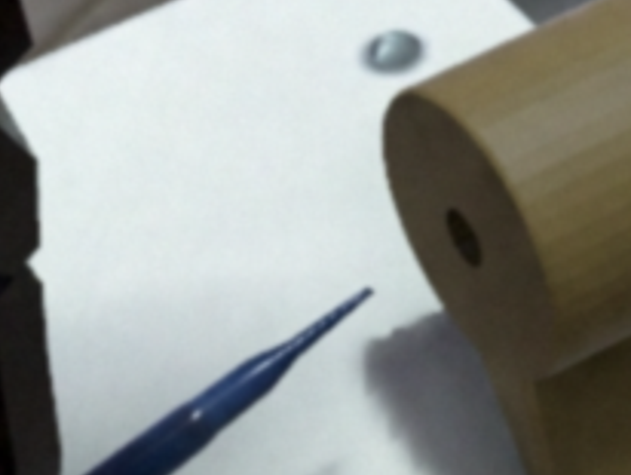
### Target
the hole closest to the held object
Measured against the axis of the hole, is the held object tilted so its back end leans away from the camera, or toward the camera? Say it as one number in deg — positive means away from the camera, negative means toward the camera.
+6.8
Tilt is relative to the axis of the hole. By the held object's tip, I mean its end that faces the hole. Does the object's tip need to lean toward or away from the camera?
It needs to lean away from the camera.
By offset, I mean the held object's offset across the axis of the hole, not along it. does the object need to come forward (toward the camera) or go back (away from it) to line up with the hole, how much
forward, 6.9 mm
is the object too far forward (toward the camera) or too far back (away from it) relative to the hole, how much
too far back, 6.9 mm
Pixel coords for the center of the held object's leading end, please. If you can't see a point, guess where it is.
(370, 289)
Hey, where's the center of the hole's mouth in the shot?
(463, 238)
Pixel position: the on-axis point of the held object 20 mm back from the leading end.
(239, 390)
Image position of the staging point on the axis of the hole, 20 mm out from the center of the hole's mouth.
(315, 310)
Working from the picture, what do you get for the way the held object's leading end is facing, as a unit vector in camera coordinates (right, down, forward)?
[0.79, -0.61, 0.05]
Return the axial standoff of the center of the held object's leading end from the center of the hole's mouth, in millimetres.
10.8
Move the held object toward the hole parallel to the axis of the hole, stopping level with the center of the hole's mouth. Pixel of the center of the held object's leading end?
(447, 252)
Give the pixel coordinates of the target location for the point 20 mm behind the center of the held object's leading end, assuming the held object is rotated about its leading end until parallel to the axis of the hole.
(224, 361)
